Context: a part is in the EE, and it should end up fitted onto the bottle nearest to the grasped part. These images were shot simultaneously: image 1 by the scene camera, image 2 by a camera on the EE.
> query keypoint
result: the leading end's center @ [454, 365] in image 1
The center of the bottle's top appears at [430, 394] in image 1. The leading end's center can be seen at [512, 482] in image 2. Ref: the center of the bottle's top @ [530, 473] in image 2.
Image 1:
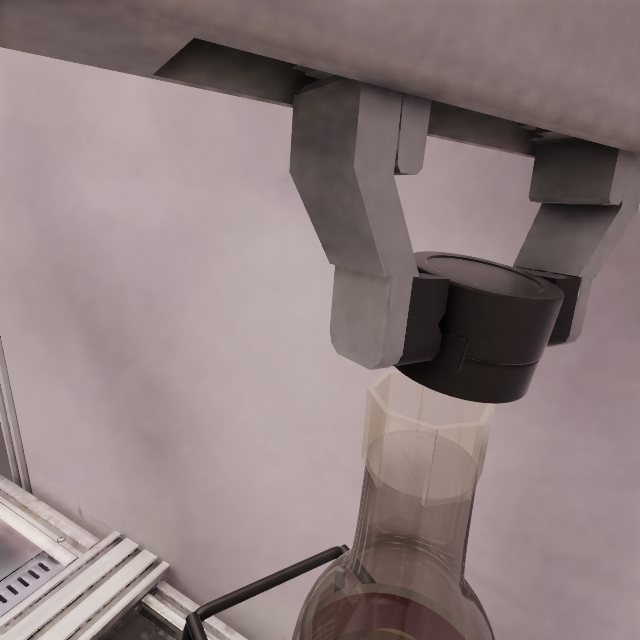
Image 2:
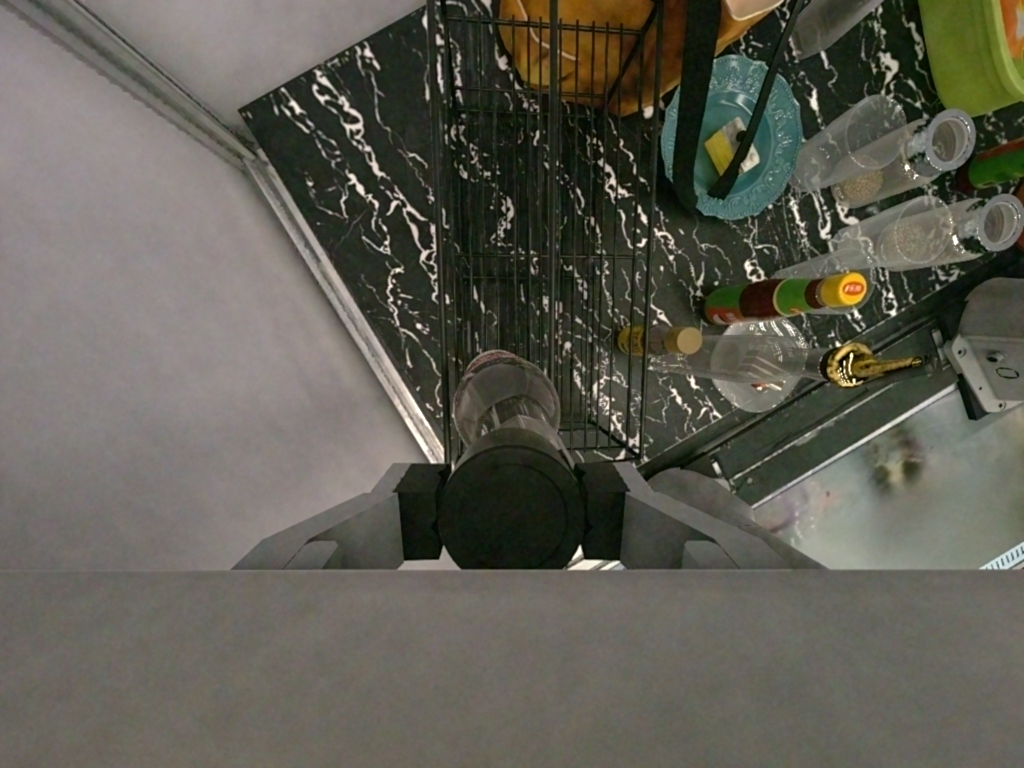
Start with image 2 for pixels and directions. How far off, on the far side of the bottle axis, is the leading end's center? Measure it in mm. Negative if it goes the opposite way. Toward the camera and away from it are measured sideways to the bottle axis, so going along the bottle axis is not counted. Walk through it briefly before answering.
Image 2: leading end at [512, 482], bottle at [530, 473]
Image 1: leading end at [454, 365], bottle at [430, 394]
Let g be the gap along the axis, d the offset away from image 2's camera, and s the offset to the right in image 2
s ≈ -6.0 mm
In image 2 it looks 0.6 mm out along the axis: 0.41 g + 0.91 d + 0.06 s = 0.6
In image 1 it looks 7.5 mm out along the axis: 0.88 g + 0.22 d - 0.41 s = 7.5
Solving: g = 6.2 mm, d = -1.7 mm
Answer: -1.7
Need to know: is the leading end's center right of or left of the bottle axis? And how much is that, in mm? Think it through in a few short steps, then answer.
Leading end at [512, 482], bottle at [530, 473]
Gap along the axis ≈ 6.2 mm
Pushed straight on, it lands at [510, 474]
Its miss has a component of 19.1 px left
Scale that way ≈ 3.2 px/mm
Offset = 19.1 / 3.2 = 6.0 mm
Answer: Left, 6.0 mm
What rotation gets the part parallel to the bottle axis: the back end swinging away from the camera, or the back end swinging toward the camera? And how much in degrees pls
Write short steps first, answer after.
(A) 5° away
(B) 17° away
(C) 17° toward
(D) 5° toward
If it were straight, the part would be seen about 25° from end-on
It's seen about 20° from end-on
Its back end leans 25 - 20 = 5° toward the camera, so its leading end points away from the camera
Answer: A
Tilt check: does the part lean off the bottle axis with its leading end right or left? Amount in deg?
Right, 4°
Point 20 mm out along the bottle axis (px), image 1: [442, 313]
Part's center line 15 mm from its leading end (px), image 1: [472, 306]
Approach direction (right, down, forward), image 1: [-0.05, 0.94, 0.35]
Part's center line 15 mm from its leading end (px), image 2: [511, 504]
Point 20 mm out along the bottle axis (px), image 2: [541, 505]
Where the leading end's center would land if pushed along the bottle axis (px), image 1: [450, 389]
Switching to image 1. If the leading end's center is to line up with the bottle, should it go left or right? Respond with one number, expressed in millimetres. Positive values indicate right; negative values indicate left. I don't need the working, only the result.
-4.3
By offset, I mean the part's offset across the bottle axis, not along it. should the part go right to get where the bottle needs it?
no
